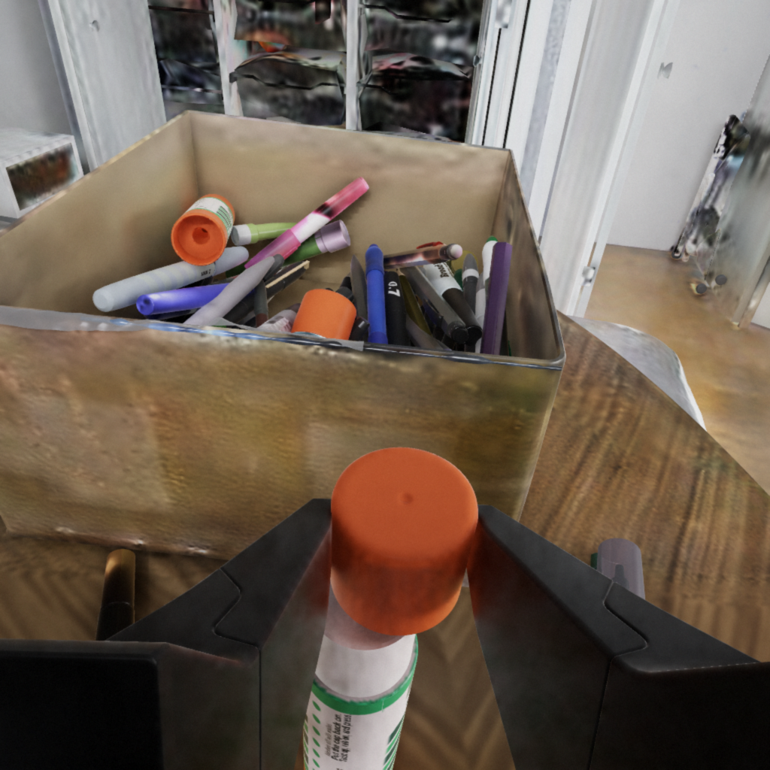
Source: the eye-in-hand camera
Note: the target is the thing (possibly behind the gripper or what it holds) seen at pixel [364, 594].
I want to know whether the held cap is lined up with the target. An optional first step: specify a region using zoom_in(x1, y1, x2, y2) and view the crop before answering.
zoom_in(210, 390, 540, 720)
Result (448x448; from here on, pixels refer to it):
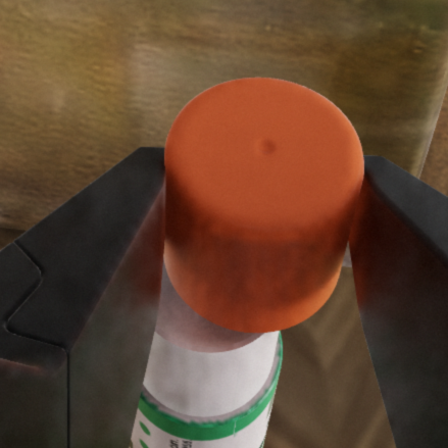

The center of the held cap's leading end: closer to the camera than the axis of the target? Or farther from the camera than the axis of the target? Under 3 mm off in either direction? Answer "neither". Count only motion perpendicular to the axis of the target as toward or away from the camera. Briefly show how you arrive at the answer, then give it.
Leading end at (252, 247), target at (210, 277)
Gap along the axis ≈ 5.6 mm
Pushed straight on, it lands at (249, 269)
Its miss has a component of 13.3 px farther from the camera
Scale that way ≈ 6.03 px/mm
Offset = 13.3 / 6.03 = 2.2 mm
Answer: neither

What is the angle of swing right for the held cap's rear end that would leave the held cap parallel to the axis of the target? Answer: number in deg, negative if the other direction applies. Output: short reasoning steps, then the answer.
Leading end at (252, 247)
20 mm back along its center line: (263, 161)
If it were straight, that would be at (266, 156)
The difference has a component of 2.1 px left
At about 7.76 px/mm, that's 2.1 / 7.76 = 0.3 mm
Its rear end leans asin(0.3 / 20) = 1° that way, so its leading end points right
Answer: +1

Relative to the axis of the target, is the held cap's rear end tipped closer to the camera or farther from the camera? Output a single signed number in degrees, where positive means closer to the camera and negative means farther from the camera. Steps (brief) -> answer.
If it were straight, the held cap would be seen about 34° from end-on
It's seen about 32° from end-on
Its rear end leans 34 - 32 = 2° closer to the camera, so its leading end points farther from the camera
Answer: +2

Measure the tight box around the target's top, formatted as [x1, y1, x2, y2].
[132, 211, 287, 353]

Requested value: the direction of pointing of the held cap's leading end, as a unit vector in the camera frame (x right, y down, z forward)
[-0.06, 0.76, 0.64]
